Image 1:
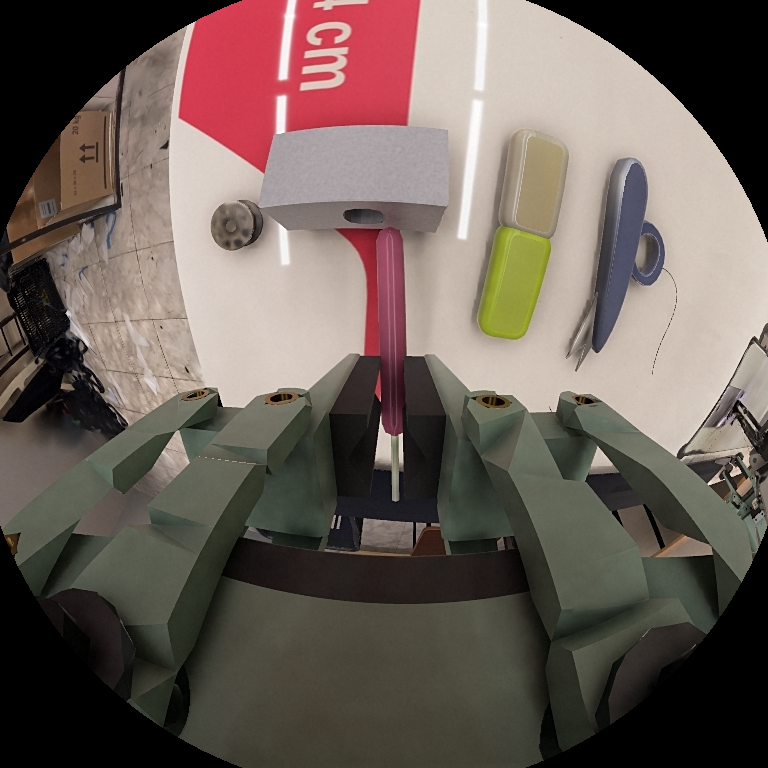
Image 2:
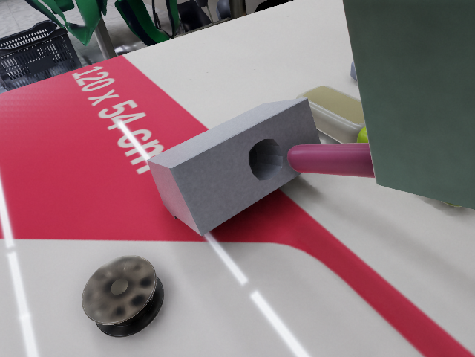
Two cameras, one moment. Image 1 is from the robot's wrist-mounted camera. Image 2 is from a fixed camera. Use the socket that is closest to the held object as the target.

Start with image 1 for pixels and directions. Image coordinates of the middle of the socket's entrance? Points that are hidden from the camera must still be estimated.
(364,216)

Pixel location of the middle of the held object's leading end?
(389,227)

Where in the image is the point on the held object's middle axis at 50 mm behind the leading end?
(393,359)

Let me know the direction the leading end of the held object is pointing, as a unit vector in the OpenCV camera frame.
[-0.03, -0.98, -0.17]

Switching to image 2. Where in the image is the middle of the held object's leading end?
(291,157)

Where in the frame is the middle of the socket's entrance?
(266,159)

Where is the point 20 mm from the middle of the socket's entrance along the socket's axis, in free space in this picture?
(299,164)

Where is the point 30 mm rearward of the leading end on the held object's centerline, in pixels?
(356,159)

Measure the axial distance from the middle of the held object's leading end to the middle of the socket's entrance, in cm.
0.3 cm

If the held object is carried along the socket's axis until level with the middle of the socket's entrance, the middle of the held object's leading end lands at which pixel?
(287,157)

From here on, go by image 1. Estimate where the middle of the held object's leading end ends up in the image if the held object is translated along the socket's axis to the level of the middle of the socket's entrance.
(390,221)

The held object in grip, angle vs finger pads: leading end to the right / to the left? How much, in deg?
Left, 2 degrees

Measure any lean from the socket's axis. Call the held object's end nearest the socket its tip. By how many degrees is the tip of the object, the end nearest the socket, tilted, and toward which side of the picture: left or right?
5° to the left

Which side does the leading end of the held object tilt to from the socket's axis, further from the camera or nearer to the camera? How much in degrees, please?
Further, 2 degrees

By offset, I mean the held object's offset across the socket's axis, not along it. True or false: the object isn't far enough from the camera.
False

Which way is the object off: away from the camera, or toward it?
away

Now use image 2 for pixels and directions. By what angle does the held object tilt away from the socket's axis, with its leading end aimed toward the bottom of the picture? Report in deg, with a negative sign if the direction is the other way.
4

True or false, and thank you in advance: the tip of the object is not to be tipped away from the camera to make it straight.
False
